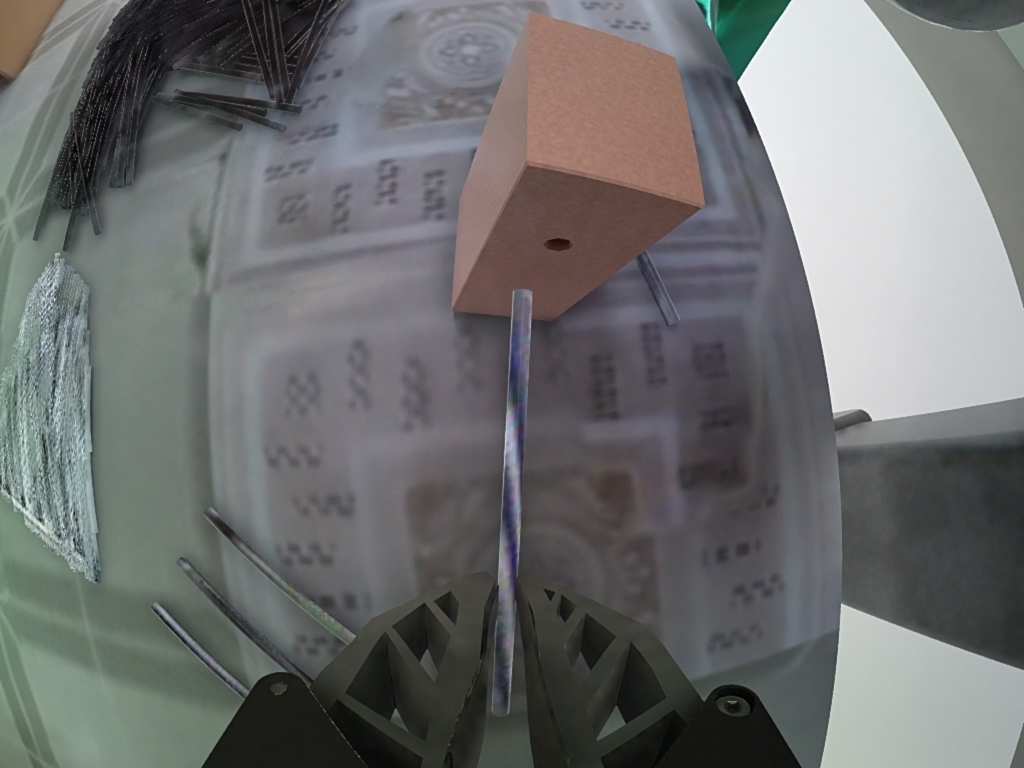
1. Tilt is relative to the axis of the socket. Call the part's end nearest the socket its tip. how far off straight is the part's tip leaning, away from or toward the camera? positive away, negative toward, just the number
-5°
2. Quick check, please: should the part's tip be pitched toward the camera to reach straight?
No
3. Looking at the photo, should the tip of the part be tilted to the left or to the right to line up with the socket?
To the left.
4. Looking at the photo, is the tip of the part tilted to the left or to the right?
To the right.
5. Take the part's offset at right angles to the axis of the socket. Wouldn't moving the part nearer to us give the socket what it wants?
Yes
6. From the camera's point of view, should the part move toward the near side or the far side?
Toward the near side.
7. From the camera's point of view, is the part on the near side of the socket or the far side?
The far side.
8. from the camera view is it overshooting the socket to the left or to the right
to the left
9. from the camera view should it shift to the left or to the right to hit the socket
to the right
